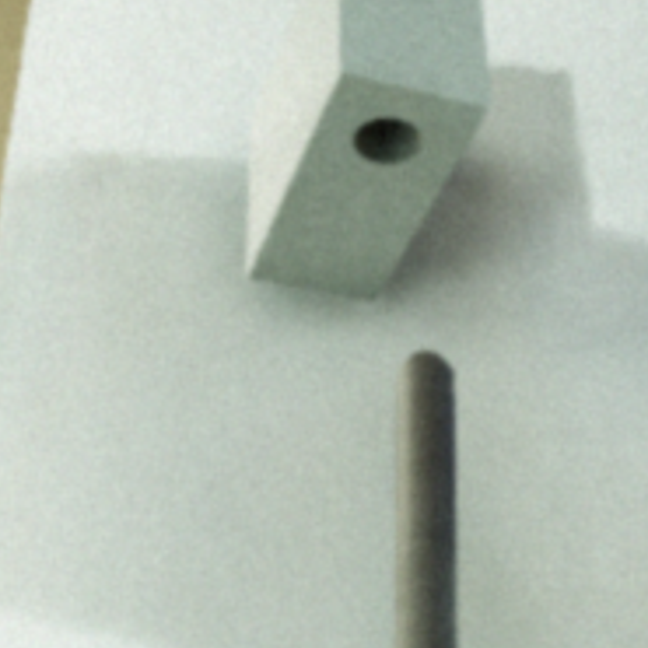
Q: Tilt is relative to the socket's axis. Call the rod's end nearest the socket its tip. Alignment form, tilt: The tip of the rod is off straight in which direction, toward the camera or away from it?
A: The tip is off straight by 3° away from the camera.
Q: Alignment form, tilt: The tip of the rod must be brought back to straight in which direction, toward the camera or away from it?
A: The tip must be brought back 3° toward the camera.
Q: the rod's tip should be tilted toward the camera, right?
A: yes
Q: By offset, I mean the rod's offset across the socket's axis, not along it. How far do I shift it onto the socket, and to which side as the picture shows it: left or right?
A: 3.3 mm to the left
